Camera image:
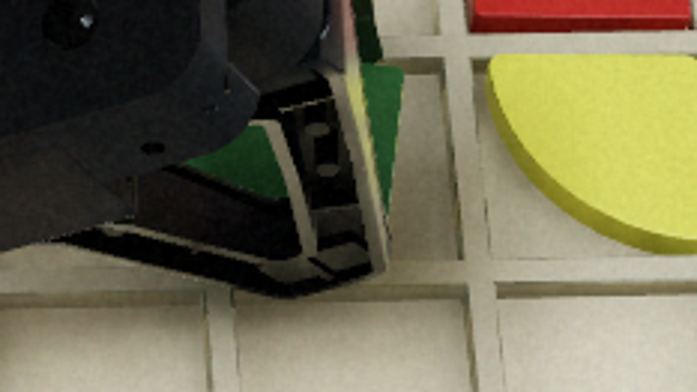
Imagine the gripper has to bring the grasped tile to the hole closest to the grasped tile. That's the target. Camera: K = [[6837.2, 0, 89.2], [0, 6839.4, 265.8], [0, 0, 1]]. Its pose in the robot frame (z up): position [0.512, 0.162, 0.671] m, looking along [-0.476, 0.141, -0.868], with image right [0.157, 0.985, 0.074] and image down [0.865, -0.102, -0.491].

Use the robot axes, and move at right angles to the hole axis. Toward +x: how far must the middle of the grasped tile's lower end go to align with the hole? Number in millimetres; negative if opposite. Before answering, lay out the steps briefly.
Move to the right ≈ 6.1 mm, along [0.34, 0.94, 0.00]
Move away from the viewer ≈ 6.0 mm, along [-0.94, 0.34, 0.00]
x: 6.1 × 0.34 + 6.0 × -0.94 = -3.6 mm
So: -3.6

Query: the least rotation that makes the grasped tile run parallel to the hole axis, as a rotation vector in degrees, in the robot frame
[-2, 0, 0]

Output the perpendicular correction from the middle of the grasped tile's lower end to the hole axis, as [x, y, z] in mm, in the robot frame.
[-3.6, 7.8, 0.0]

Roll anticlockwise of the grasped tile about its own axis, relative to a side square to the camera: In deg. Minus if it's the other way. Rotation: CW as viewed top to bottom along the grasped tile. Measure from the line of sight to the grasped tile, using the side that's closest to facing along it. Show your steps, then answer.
Across its bottom, its midline runs from [168, 156] to [391, 184]
Square to the camera, that would run from [168, 156] to [391, 185]
So it's rolled about 0°
So: 0

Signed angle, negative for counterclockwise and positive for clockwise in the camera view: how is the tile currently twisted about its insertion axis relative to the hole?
11°

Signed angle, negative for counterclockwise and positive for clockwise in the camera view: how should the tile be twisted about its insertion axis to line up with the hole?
-11°

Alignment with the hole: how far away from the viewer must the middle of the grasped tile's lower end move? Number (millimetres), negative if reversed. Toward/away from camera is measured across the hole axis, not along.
6.0

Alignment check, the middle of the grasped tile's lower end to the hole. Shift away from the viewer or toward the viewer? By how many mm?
6.0 mm away

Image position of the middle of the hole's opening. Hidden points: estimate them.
[337, 160]

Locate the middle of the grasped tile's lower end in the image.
[279, 170]

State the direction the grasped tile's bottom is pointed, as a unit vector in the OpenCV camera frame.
[-0.04, 0.48, 0.87]

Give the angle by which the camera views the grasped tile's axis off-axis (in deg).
30

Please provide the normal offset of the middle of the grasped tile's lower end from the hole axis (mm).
8.6
